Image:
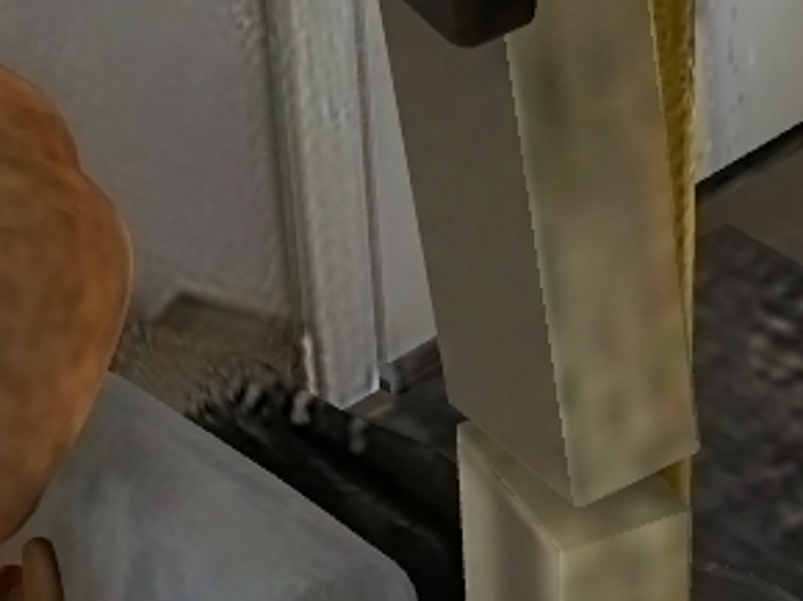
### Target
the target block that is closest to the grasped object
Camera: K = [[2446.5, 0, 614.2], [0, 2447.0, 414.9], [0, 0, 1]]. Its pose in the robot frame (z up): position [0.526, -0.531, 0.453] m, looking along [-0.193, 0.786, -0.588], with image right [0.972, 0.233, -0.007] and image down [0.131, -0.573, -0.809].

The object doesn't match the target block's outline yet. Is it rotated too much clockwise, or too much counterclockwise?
It's rotated too much counterclockwise.

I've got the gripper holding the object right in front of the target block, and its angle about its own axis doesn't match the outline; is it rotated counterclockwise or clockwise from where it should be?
It's rotated 6° counterclockwise from where it should be.

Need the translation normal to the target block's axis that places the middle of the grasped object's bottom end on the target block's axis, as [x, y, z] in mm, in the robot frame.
[-0.2, -0.1, 0.0]

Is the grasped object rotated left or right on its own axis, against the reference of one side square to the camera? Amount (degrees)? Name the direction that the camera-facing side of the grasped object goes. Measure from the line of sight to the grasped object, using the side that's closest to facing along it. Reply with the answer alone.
29° right

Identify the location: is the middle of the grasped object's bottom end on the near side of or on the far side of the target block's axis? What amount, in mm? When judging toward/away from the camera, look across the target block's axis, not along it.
0.1 mm to the far side

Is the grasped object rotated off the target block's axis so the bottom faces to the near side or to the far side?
Near side

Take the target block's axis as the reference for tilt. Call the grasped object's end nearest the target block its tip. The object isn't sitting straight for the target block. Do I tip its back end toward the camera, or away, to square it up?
Toward

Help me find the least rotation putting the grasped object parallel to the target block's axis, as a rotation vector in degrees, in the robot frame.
[0, 6, 0]

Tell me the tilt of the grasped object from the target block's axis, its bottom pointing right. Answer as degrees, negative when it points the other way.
+5
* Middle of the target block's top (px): (571, 464)
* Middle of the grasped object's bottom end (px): (572, 427)
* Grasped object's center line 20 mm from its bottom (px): (549, 258)
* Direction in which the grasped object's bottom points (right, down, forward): [0.10, 0.82, 0.56]

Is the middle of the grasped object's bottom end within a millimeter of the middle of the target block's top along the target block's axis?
No
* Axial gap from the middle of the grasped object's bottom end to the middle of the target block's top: 4.6 mm
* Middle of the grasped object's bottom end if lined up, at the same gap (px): (570, 428)
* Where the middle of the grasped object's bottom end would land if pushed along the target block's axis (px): (573, 463)
